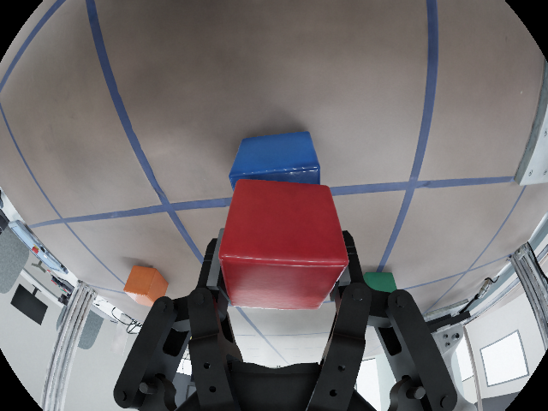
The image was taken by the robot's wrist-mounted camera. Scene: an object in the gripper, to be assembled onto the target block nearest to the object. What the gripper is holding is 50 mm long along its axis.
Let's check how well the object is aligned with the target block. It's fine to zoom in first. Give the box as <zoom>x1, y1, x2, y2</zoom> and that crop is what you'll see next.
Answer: <zoom>160, 110, 400, 350</zoom>
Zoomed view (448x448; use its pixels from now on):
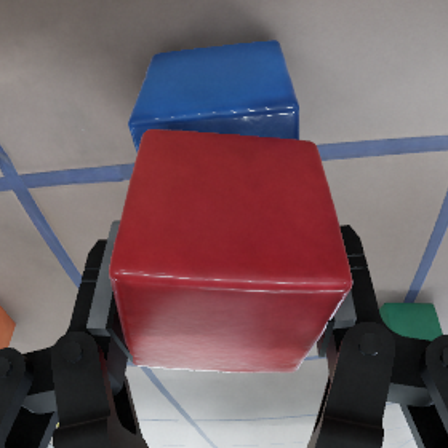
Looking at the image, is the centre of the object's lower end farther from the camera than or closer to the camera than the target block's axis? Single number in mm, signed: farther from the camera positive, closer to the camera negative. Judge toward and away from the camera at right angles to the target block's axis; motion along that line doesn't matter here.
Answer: 4.1
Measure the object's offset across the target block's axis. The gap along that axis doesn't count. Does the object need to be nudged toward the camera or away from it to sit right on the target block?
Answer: Toward it
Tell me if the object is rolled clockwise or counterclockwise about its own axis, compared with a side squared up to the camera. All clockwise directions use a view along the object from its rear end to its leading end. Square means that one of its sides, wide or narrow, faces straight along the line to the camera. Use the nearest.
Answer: Clockwise
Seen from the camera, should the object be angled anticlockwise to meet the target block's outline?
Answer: Yes
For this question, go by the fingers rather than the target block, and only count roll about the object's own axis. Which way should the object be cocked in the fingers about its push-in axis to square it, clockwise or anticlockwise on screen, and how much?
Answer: anticlockwise, 11°
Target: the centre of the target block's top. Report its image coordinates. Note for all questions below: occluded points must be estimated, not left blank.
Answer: [221, 179]
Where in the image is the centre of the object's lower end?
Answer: [223, 193]
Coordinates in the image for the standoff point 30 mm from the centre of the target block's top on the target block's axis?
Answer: [220, 256]
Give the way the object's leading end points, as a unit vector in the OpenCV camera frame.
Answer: [0.02, -0.66, 0.75]
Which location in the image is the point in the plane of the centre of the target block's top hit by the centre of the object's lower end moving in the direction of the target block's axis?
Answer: [223, 188]
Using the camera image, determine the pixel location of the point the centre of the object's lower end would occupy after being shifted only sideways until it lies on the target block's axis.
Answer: [221, 184]
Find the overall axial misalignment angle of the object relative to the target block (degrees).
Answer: 0
